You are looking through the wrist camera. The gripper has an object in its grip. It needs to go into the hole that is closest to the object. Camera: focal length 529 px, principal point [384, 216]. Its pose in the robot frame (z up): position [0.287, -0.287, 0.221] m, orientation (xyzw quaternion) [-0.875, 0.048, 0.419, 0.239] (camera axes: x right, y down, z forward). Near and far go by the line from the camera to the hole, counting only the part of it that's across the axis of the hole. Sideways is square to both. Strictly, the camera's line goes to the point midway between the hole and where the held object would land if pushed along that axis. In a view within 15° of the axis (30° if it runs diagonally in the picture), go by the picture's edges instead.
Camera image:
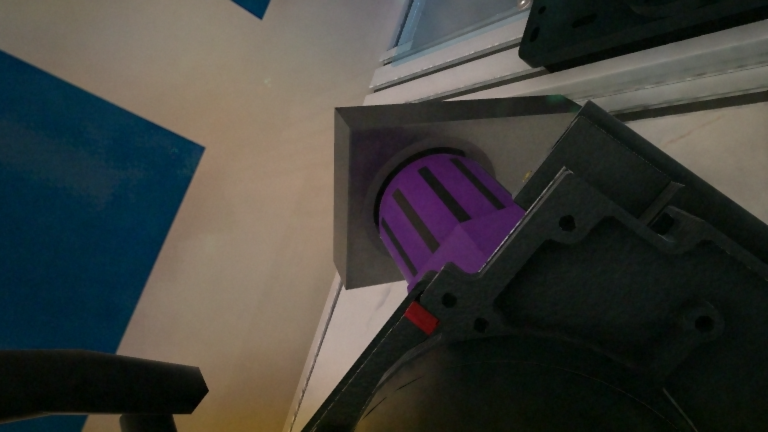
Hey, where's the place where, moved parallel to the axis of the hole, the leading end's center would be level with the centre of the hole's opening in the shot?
[426, 197]
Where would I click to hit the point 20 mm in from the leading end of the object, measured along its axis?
[451, 228]
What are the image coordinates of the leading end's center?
[430, 202]
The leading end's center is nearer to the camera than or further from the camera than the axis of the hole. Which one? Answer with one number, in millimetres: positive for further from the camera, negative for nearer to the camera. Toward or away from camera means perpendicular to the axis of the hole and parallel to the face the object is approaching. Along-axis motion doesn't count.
-4.4
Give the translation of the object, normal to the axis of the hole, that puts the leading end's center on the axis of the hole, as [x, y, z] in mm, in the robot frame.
[-1.0, -0.8, -4.2]
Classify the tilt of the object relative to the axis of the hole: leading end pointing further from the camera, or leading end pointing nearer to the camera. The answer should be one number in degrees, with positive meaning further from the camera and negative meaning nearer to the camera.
-4
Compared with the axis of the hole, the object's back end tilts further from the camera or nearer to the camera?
further
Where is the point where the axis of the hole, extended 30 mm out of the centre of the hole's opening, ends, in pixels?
[462, 240]
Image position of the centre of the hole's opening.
[431, 203]
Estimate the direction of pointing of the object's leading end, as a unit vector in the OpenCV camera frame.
[-0.35, -0.54, 0.77]
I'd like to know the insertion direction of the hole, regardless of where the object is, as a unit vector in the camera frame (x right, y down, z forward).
[-0.32, -0.50, 0.80]
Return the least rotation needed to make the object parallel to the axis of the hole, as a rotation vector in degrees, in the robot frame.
[-3, -2, 2]
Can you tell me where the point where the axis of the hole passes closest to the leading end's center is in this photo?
[435, 208]
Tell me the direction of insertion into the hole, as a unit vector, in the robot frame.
[-0.63, 0.77, 0.00]
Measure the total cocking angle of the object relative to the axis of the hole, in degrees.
4
